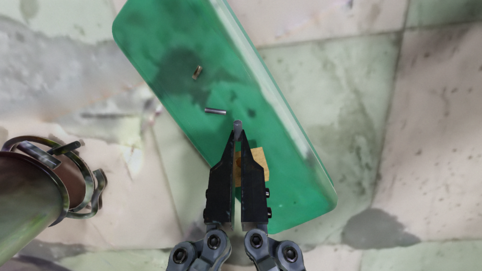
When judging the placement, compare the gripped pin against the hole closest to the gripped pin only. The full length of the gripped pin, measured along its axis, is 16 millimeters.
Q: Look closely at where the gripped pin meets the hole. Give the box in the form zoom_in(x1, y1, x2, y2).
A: zoom_in(190, 110, 290, 210)
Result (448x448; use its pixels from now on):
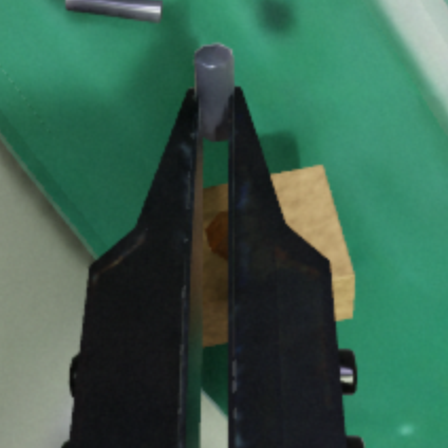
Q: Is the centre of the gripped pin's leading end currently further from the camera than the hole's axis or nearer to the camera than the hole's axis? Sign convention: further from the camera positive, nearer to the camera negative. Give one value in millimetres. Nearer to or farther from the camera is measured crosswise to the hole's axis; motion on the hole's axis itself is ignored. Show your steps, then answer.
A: Leading end at (217, 129), hole at (236, 234)
Gap along the axis ≈ 28.8 mm
Pushed straight in, it lands at (234, 221)
Its miss has a component of 12.9 px further from the camera
Scale that way ≈ 4.83 px/mm
Offset = 12.9 / 4.83 = 2.7 mm
Final answer: 2.7
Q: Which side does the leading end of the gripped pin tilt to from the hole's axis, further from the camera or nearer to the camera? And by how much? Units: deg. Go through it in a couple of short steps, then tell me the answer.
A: Leading end at (217, 129)
10 mm back along its center line: (214, 83)
If it were straight, that would be at (209, 89)
The difference has a component of 5.0 px further from the camera
At about 5.31 px/mm, that's 5.0 / 5.31 = 0.9 mm
Its tail end leans asin(0.9 / 10) = 5° that way, so its leading end points nearer to the camera
Final answer: Nearer, 5 deg
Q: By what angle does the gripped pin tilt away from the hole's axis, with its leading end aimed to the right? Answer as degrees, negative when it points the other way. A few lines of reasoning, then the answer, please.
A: Leading end at (217, 129)
10 mm back along its center line: (214, 83)
If it were straight, that would be at (209, 89)
The difference has a component of 6.2 px to the right
At about 6.89 px/mm, that's 6.2 / 6.89 = 0.9 mm
Its tail end leans asin(0.9 / 10) = 5° that way, so its leading end points to the left
Final answer: -5
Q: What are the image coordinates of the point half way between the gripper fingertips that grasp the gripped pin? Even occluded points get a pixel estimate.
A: (216, 83)
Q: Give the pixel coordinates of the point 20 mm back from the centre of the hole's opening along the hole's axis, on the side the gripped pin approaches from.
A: (224, 174)
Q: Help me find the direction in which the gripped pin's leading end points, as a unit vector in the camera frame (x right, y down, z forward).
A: [0.02, 0.68, 0.73]
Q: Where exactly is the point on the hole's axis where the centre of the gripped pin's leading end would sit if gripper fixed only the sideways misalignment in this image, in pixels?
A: (219, 143)
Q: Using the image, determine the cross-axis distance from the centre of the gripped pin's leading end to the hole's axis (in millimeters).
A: 2.7 mm
